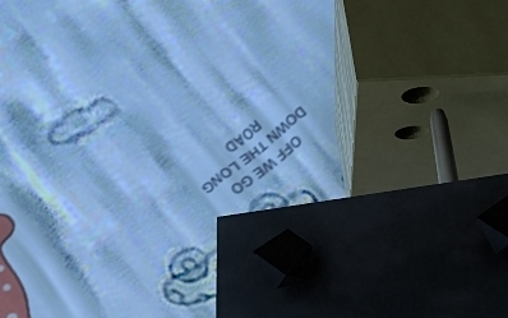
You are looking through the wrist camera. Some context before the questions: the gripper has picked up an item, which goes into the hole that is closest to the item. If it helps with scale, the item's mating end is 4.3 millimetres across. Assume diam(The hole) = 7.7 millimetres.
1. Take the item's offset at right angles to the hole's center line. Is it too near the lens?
No

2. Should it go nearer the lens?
Yes

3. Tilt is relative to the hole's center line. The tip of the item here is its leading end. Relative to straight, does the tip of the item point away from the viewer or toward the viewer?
away

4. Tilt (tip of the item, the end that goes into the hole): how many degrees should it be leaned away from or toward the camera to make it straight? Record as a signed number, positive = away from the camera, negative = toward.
-7°

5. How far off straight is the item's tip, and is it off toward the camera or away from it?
7°, away from the camera

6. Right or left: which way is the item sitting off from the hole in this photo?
right
